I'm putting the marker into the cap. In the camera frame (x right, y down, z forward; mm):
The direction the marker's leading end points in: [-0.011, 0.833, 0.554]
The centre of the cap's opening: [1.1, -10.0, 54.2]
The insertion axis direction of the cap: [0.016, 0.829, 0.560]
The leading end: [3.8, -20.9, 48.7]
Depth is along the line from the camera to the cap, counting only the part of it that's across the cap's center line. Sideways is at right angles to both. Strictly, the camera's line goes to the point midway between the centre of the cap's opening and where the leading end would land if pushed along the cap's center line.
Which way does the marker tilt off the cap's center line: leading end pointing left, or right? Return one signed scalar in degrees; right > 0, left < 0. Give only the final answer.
-2
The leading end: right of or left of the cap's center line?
right
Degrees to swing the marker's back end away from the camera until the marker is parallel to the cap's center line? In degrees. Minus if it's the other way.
0
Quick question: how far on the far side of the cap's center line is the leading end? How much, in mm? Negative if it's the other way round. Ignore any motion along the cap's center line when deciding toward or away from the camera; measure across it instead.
+1.6
